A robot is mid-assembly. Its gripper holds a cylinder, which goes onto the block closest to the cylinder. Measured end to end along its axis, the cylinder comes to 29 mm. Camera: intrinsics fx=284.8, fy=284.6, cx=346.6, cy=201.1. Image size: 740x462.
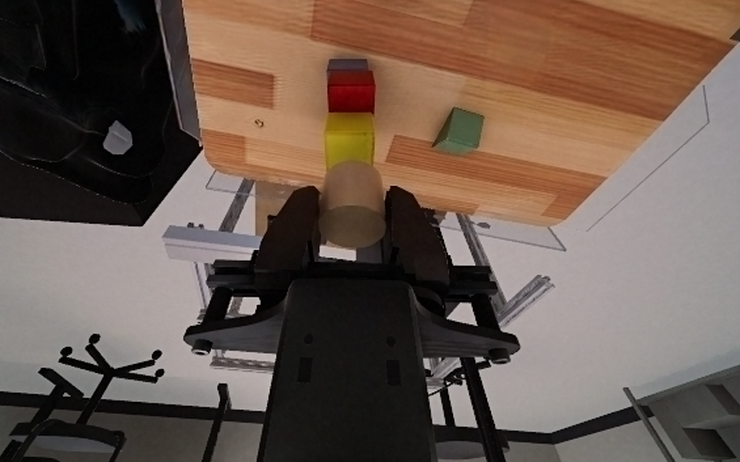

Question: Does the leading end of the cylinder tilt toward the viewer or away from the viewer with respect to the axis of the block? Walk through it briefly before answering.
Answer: If it were straight, the cylinder would be seen about 37° from end-on
It's seen about 41° from end-on
Its back end leans 41 - 37 = 4° away from the viewer, so its leading end points toward the viewer
=> toward
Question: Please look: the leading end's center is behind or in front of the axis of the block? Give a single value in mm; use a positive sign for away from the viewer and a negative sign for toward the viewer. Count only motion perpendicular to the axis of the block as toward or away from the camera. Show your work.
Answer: Leading end at (352, 183), block at (349, 155)
Gap along the axis ≈ 32.2 mm
Pushed straight on, it lands at (353, 149)
Its miss has a component of 5.9 px toward the viewer
Scale that way ≈ 1.49 px/mm
Offset = 5.9 / 1.49 = 4.0 mm
=> -4.0
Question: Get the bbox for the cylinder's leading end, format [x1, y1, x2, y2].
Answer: [323, 159, 382, 203]
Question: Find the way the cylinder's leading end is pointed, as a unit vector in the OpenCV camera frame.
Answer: [0.03, -0.71, 0.71]
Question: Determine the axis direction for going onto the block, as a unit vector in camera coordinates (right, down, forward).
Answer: [0.02, -0.65, 0.76]
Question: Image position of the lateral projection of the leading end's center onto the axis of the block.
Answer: (348, 189)
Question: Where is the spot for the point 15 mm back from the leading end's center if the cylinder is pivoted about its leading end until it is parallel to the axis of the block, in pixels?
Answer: (352, 203)
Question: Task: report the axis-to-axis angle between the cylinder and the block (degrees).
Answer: 4
